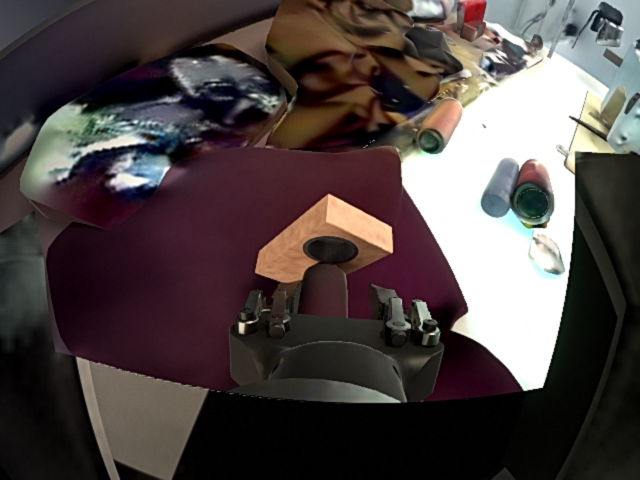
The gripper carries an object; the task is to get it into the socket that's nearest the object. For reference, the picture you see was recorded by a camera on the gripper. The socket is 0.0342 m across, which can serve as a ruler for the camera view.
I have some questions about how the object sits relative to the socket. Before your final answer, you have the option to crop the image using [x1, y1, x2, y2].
[230, 240, 350, 360]
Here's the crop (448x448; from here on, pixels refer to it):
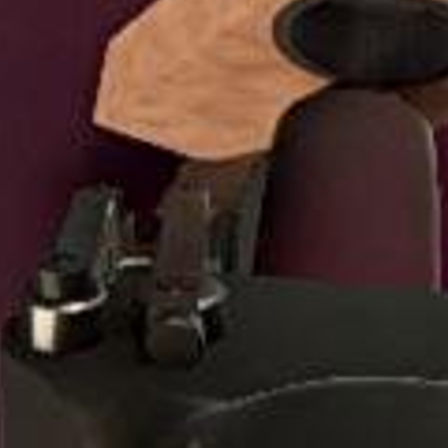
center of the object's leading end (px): [357, 104]
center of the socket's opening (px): [374, 40]
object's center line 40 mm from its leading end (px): [343, 271]
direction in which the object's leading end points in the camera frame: [0.08, -0.72, 0.69]
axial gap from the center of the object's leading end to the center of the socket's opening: 6.6 mm
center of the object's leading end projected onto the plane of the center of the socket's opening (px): [359, 76]
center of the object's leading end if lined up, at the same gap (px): [372, 70]
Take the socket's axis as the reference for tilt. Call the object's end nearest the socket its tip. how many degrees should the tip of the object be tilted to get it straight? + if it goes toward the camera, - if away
+13°
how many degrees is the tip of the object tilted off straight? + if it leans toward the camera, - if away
-13°
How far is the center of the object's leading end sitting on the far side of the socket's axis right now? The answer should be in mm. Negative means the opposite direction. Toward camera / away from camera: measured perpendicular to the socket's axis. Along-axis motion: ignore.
+15.9
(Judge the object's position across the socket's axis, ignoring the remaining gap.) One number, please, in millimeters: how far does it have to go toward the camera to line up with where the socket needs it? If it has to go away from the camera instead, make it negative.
+15.9 mm
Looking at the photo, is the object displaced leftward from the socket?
Yes
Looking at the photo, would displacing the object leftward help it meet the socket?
No
